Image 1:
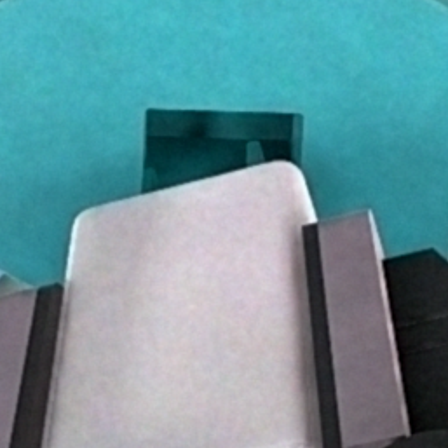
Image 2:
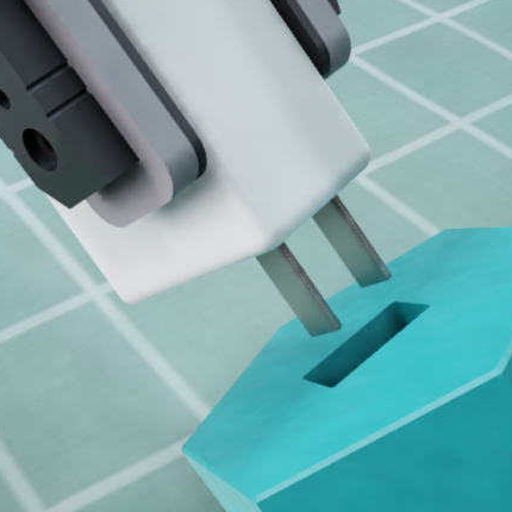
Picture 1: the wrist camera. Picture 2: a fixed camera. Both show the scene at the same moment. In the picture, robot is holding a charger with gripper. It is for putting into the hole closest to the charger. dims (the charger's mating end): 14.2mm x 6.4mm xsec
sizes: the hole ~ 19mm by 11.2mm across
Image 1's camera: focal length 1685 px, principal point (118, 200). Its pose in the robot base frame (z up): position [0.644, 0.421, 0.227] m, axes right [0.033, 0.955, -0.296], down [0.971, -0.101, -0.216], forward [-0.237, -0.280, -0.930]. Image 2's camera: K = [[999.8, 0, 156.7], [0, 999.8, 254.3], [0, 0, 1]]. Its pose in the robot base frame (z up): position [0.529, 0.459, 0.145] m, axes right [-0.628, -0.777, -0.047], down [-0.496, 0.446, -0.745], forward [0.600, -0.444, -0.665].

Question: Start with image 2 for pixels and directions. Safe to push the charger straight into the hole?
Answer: Not yet. Tilt the charger's rear end 3° towards the camera, pivoting on its leading end. Turn it 19° clockwise, as seen from its rear end. Then push it straight in.
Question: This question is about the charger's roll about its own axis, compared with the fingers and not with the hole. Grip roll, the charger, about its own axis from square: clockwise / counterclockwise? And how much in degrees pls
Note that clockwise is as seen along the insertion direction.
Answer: Counterclockwise, 1°
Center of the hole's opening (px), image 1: (222, 152)
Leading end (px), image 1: (207, 176)
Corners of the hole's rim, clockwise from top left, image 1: (144, 108), (304, 113), (298, 196), (142, 191)
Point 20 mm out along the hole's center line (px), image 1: (224, 235)
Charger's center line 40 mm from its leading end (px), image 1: (204, 383)
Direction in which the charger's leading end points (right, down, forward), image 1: [0.05, -0.52, 0.86]
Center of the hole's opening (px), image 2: (364, 342)
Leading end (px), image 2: (352, 307)
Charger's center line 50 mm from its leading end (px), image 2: (153, 21)
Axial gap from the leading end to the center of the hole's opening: 5.1 mm
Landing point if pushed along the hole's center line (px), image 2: (372, 334)
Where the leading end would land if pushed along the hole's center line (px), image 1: (207, 156)
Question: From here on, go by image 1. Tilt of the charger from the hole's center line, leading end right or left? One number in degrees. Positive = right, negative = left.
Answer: 1
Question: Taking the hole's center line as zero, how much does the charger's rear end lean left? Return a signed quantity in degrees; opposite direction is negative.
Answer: 1
